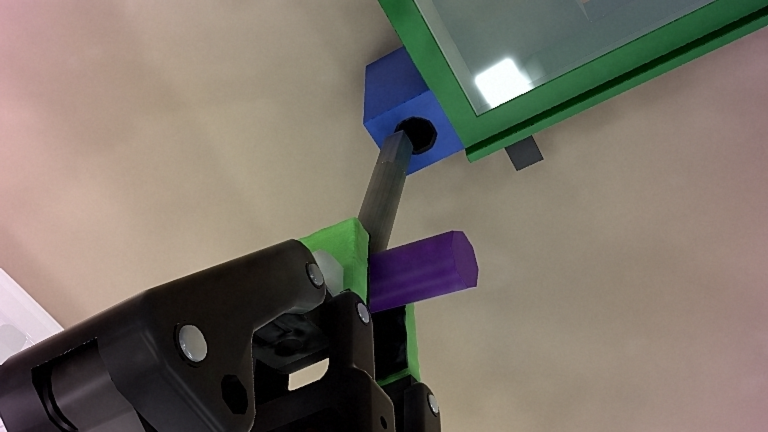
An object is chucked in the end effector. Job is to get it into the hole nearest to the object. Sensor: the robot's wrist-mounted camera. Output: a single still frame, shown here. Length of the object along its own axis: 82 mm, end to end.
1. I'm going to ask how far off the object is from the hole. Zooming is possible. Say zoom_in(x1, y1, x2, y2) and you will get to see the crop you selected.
zoom_in(350, 70, 460, 180)
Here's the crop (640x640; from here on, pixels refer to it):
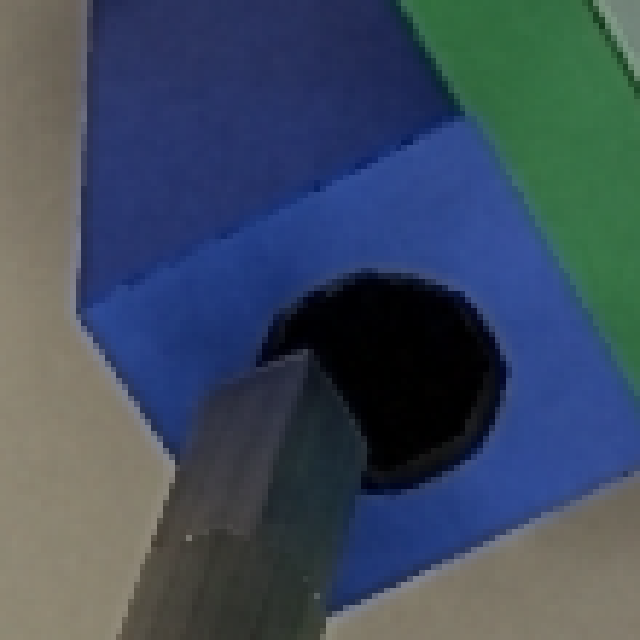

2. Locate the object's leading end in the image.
(292, 399)

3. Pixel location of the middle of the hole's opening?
(378, 384)

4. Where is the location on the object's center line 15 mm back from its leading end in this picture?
(248, 542)

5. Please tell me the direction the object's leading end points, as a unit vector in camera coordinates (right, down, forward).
[0.19, -0.65, 0.74]

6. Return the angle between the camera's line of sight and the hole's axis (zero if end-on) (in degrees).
30

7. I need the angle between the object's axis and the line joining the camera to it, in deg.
36

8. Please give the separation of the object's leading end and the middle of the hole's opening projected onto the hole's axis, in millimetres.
3.9

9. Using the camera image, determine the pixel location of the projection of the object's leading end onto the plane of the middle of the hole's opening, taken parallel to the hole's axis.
(290, 367)

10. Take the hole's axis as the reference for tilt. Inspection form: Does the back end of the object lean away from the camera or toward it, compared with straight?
The back end leans 3° away from the camera.

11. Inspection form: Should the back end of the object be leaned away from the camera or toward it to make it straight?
The back end should be leaned 3° toward the camera.

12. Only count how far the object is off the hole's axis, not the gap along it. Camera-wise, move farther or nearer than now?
Farther

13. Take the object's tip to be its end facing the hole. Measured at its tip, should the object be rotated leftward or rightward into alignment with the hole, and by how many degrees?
Leftward, 11°

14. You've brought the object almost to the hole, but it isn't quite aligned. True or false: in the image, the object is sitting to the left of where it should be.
True

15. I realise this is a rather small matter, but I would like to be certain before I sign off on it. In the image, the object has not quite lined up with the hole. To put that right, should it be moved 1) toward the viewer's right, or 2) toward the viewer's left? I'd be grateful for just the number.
1
